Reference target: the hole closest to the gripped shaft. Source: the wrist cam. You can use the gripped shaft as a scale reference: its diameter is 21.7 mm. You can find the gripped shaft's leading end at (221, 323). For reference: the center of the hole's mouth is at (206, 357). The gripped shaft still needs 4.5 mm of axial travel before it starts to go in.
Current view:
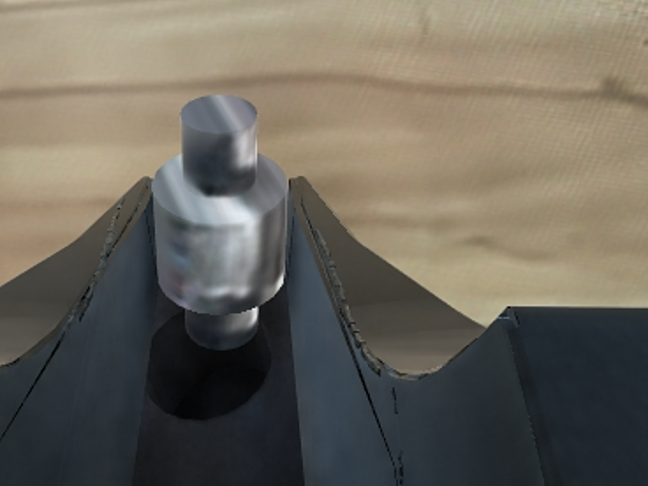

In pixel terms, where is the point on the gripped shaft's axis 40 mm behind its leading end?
(219, 130)
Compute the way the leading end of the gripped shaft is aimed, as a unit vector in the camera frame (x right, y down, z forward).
[0.00, 0.88, 0.47]
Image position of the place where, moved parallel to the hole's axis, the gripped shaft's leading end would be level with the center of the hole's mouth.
(226, 337)
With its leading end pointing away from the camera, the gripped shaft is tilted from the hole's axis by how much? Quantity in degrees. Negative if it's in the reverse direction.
-7
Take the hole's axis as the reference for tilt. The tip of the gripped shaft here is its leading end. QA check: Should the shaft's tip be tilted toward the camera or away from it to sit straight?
The tip should be tilted 7° away from the camera.
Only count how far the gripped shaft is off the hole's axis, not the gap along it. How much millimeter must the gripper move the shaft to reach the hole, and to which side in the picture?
4.6 mm to the left
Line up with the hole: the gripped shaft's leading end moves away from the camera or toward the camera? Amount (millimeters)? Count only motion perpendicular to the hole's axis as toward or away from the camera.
toward, 2.3 mm
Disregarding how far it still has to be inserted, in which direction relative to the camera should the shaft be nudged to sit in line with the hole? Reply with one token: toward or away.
toward
